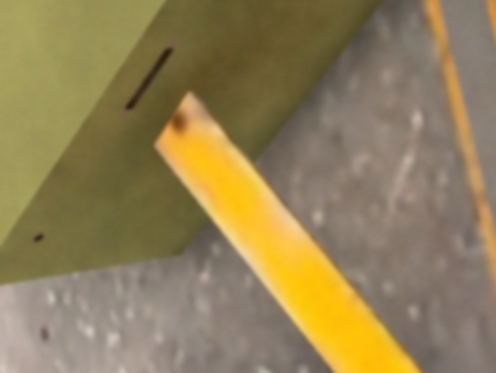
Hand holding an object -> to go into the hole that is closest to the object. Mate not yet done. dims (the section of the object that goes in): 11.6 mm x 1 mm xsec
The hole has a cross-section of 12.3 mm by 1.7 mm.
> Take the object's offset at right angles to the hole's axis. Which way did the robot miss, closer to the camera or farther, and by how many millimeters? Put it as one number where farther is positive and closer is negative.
+4.6 mm
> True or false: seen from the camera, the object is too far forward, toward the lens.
False
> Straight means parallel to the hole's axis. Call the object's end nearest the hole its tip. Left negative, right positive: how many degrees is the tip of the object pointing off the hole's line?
-2°
